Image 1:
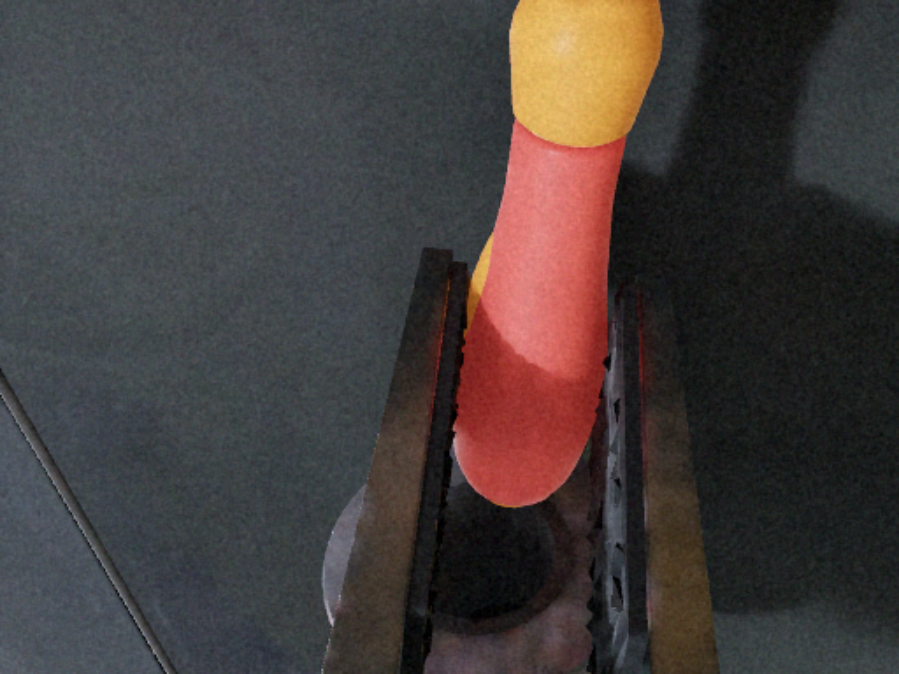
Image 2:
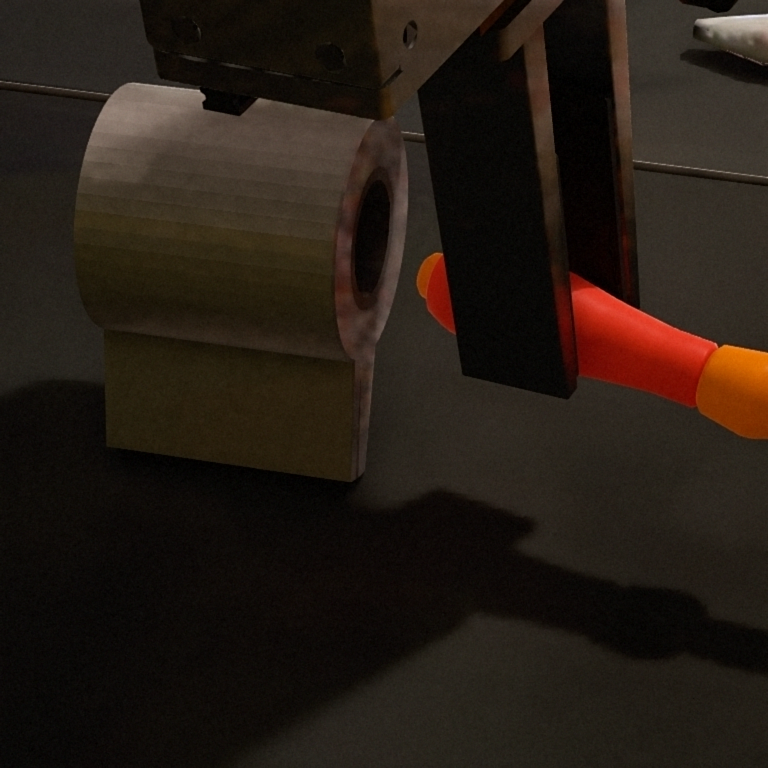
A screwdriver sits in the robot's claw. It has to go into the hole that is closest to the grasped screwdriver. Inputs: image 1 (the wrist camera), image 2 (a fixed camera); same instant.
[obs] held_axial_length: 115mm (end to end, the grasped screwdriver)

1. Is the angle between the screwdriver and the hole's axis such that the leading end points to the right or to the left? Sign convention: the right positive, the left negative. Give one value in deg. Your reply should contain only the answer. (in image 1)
-13.3
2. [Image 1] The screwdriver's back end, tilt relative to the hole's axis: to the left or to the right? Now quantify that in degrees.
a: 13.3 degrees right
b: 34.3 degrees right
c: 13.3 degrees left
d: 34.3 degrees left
a
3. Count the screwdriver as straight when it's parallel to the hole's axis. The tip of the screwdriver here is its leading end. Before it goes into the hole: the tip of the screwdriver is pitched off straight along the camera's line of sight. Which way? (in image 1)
Toward the lens
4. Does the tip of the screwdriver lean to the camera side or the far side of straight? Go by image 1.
It leans to the camera side, by 3.2°.
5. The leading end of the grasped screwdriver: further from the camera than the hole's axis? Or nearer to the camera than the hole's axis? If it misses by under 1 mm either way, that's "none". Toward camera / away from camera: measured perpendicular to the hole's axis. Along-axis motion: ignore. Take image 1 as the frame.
Further
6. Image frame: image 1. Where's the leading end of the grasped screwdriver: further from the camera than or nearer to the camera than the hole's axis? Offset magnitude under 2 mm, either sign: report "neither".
neither
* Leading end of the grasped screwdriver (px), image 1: (507, 493)
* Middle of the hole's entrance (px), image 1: (478, 553)
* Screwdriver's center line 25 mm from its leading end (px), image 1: (528, 369)
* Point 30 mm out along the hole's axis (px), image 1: (452, 428)
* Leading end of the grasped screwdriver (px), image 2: (421, 271)
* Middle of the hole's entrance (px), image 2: (372, 237)
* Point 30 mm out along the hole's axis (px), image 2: (516, 255)
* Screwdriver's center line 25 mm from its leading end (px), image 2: (532, 312)
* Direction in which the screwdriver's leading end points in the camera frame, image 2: [-0.87, -0.34, 0.35]
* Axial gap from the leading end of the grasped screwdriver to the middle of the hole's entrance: 0.0117 m
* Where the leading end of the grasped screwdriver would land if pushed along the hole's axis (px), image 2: (365, 264)
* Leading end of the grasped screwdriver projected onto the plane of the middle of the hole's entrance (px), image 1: (515, 538)
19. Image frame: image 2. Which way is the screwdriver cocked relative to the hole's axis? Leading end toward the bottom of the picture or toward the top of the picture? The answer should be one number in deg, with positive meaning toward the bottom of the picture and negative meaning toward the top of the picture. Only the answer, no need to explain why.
-12.1
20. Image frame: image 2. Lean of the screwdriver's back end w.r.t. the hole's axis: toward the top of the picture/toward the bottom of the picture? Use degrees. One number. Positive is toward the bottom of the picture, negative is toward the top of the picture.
12.1
